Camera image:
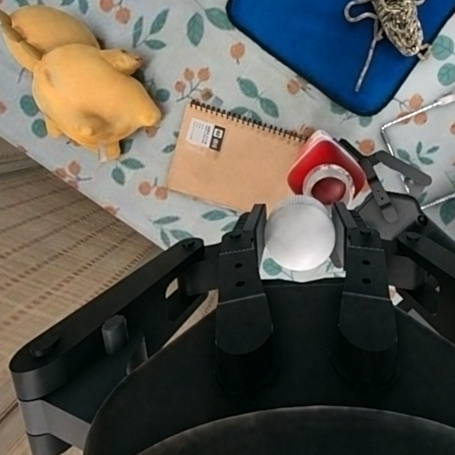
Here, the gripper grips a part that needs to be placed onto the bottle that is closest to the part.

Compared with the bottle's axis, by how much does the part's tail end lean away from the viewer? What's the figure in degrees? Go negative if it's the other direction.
-4
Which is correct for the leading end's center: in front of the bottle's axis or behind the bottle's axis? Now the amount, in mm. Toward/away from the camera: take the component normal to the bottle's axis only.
behind, 8.9 mm
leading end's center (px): (299, 226)
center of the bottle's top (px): (329, 196)
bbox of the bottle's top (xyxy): [307, 174, 352, 217]
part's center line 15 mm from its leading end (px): (299, 236)
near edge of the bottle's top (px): (328, 174)
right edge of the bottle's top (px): (353, 195)
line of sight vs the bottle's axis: 19°
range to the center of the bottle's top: 18.9 cm
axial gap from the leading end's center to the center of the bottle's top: 29.1 mm
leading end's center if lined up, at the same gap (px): (333, 211)
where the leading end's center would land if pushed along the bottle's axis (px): (301, 209)
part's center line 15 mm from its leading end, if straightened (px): (298, 238)
